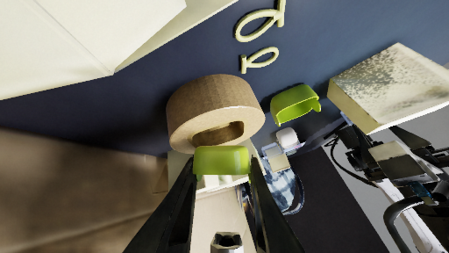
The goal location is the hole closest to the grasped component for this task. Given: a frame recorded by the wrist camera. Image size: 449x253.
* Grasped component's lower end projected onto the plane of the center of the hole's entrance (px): (219,135)

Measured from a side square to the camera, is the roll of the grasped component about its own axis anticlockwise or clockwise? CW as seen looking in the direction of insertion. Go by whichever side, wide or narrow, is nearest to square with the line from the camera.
Anticlockwise
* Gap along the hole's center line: 10.5 mm

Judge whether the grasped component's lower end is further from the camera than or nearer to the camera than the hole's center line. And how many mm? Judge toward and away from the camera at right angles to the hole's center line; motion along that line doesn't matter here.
Unclear from this view: somewhere between 11.0 mm nearer and 0.0 mm. I'd look again from closer, or from another side.
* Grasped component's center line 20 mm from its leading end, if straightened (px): (229,167)
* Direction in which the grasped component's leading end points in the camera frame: [-0.02, -0.98, 0.17]
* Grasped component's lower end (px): (222,145)
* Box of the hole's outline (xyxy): [192, 121, 244, 148]

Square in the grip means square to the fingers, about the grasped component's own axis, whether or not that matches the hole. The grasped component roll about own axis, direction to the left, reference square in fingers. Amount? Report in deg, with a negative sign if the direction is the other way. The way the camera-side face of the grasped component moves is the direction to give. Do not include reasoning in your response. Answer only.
7

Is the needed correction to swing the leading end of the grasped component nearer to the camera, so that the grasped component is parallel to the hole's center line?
No

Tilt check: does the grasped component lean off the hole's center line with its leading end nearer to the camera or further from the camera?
Nearer

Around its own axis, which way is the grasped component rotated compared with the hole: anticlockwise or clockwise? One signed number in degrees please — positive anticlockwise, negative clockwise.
8
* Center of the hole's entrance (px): (220,136)

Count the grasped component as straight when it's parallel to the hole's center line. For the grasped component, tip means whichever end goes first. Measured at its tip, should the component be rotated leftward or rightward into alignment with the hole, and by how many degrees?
Leftward, 16°

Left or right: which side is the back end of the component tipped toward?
Left
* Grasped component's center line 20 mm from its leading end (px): (223,168)
